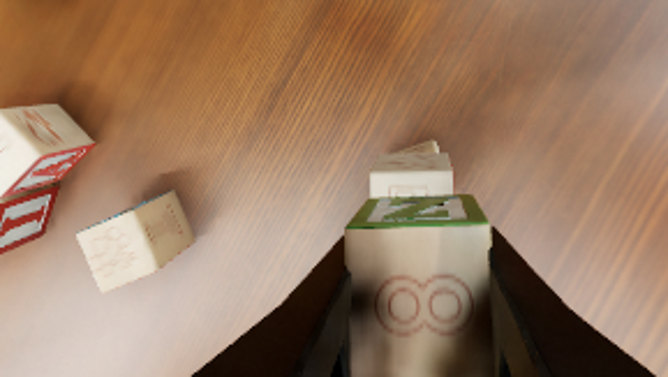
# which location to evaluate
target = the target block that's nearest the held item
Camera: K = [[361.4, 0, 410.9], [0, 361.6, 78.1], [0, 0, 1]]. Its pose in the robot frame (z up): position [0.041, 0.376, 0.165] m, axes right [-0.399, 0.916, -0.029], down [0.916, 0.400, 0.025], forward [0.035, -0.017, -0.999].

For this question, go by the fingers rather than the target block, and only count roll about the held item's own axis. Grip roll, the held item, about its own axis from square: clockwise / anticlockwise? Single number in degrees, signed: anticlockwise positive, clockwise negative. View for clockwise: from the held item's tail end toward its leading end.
+2.1

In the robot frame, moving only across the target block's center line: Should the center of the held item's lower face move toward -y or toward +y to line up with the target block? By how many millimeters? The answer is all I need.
-y, 3.1 mm

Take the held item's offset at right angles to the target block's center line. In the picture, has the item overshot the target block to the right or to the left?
It has overshot to the right.

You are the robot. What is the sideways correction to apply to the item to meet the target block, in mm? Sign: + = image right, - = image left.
-3.7 mm

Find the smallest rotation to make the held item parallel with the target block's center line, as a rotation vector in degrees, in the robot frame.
[-4, 7, 0]

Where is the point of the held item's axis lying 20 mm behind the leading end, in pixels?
[420, 281]

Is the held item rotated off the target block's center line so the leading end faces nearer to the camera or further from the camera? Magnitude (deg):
further, 8.3°

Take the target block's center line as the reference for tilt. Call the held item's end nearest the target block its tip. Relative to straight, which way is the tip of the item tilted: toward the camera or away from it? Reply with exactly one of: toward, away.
away

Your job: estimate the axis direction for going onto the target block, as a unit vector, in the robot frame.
[0.00, 0.00, -1.00]

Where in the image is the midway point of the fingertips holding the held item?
[421, 248]

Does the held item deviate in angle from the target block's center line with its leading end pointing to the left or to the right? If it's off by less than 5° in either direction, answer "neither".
neither

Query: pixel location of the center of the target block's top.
[412, 212]

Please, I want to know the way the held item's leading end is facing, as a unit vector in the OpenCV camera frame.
[0.05, 0.12, 0.99]

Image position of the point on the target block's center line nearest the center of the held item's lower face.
[409, 253]

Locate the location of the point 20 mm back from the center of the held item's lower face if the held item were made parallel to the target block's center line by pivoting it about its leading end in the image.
[422, 295]

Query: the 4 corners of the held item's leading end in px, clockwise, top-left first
[367, 197], [472, 193], [480, 306], [371, 309]

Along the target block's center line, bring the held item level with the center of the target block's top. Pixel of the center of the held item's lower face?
[422, 210]

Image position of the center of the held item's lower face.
[422, 250]
